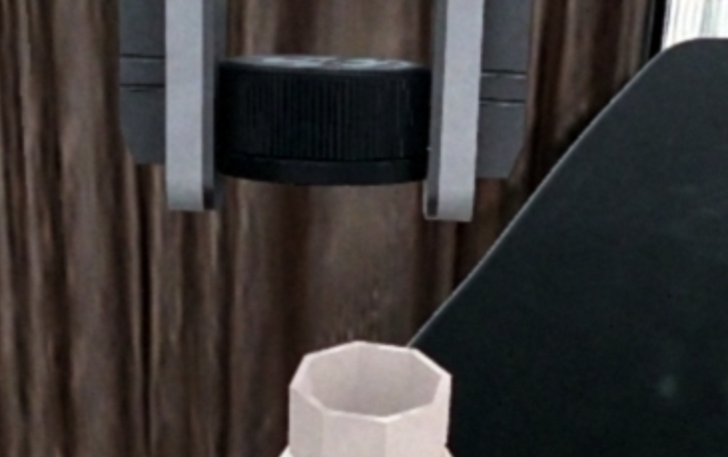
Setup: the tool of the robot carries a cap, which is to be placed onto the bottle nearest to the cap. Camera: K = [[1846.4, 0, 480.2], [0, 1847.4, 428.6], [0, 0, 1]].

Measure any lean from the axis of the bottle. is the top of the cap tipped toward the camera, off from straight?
no

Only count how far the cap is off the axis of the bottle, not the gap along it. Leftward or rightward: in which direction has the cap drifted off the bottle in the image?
Leftward

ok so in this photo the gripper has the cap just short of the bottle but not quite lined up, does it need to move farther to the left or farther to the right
farther to the right
